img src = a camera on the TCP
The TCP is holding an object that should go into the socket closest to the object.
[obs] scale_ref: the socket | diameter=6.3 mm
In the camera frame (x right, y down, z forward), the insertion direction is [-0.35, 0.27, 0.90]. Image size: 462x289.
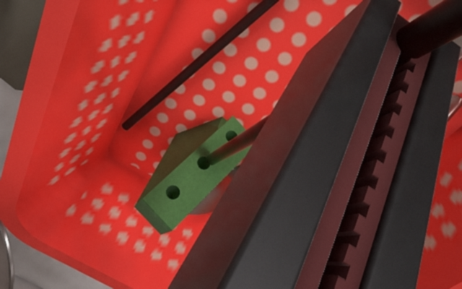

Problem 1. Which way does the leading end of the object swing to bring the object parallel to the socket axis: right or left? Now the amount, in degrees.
left, 3.5°
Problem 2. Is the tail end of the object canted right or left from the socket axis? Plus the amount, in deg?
left, 3.5°
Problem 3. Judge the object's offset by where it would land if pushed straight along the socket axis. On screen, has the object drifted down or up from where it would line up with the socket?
Up
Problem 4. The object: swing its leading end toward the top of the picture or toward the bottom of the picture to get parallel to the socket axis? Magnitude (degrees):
down, 5.8°
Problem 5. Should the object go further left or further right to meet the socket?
left
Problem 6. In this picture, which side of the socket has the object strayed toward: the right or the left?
It has strayed toward the right.
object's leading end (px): (211,159)
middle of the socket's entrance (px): (203,163)
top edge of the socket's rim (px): (203,156)
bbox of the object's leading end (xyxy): [205, 153, 217, 165]
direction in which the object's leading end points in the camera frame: [-0.29, 0.18, 0.94]
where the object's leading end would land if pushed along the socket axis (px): (209,160)
